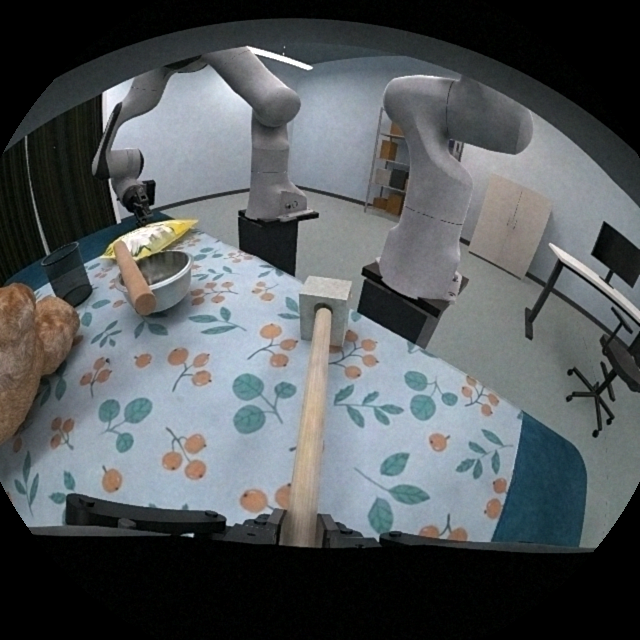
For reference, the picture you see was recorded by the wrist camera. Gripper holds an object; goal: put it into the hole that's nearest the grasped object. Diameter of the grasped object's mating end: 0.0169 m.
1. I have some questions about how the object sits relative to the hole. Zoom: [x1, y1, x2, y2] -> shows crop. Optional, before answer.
[270, 280, 370, 380]
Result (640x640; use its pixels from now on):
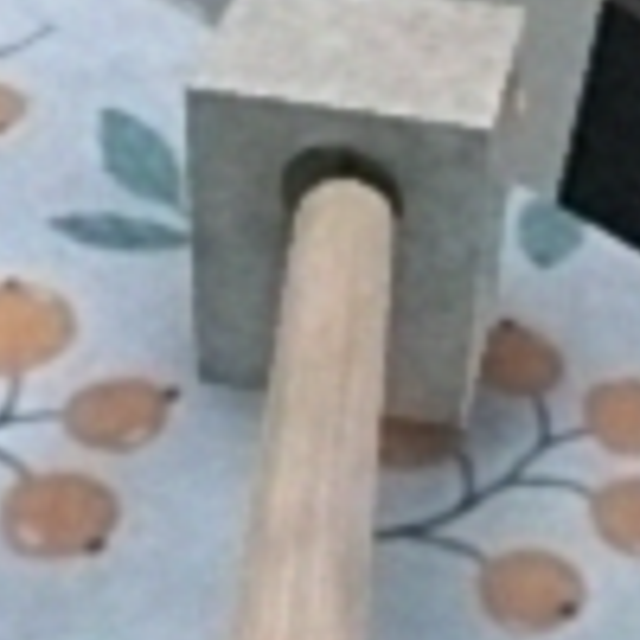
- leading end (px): (344, 219)
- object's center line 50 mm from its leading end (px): (324, 404)
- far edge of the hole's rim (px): (322, 242)
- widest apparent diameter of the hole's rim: 125 px
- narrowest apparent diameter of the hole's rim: 99 px
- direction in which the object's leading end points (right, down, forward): [0.07, -0.56, 0.82]
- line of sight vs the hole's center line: 37°
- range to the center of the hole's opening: 27.8 cm
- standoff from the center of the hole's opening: 5.6 mm
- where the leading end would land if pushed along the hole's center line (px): (351, 201)
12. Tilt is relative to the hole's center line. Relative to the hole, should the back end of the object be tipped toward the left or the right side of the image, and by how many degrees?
Toward the left side, 8 degrees
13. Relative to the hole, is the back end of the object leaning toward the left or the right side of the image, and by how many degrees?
Toward the right side, 8 degrees
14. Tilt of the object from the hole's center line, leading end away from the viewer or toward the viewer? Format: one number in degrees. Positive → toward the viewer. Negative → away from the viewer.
-6
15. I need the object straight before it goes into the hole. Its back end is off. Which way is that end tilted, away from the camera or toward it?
Toward the camera.
